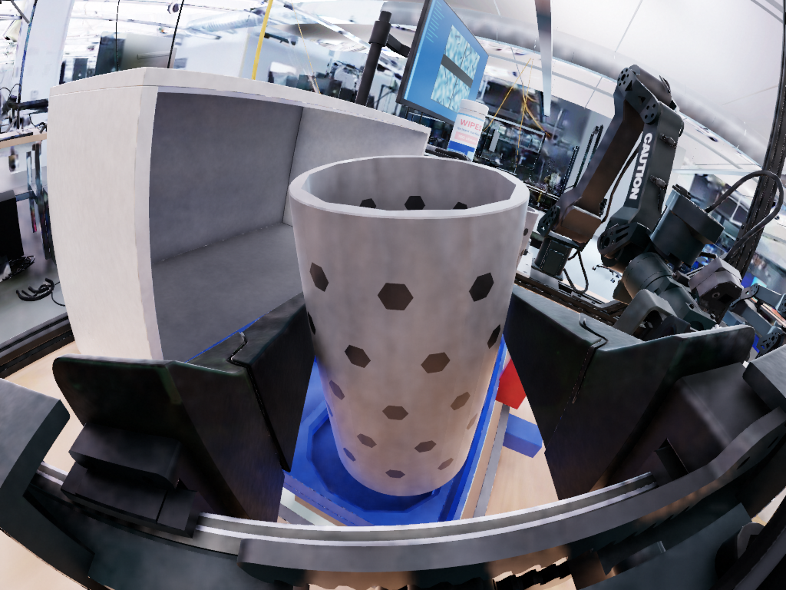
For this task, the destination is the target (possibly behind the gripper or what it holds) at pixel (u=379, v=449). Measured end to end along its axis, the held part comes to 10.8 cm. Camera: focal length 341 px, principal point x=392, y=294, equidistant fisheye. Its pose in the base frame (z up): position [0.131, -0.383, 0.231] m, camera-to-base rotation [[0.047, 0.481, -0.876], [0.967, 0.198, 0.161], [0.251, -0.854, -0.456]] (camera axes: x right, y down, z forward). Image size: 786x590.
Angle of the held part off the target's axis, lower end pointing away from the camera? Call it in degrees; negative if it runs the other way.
10
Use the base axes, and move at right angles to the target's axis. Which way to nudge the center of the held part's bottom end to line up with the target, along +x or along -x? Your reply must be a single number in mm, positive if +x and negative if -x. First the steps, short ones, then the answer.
Move right ≈ -7.3 mm, along [0.35, 0.94, 0.00]
Move farther from the camera ≈ -1.3 mm, along [-0.94, 0.35, 0.00]
x: -7.3 × 0.35 + -1.3 × -0.94 = -1.3 mm
So: -1.3
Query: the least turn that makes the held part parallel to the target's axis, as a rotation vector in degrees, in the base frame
[-15, -5, 0]
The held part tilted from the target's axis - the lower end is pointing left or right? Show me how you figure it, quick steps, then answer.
Lower end at x=403, y=436
50 mm back along its center line: x=405, y=353
If it were straight, that would be at x=441, y=347
The difference has a component of 31.2 px left
At about 2.95 px/mm, that's 31.2 / 2.95 = 10.6 mm
Its back end leans asin(10.6 / 50) = 12° that way, so its lower end points right
So: Right
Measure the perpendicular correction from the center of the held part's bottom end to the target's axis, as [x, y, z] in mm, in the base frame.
[-1.3, -7.3, 0.0]
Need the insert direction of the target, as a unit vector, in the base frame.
[0.00, 0.00, -1.00]
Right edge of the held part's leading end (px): x=468, y=452
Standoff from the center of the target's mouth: 13.5 mm
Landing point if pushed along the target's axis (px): x=395, y=453
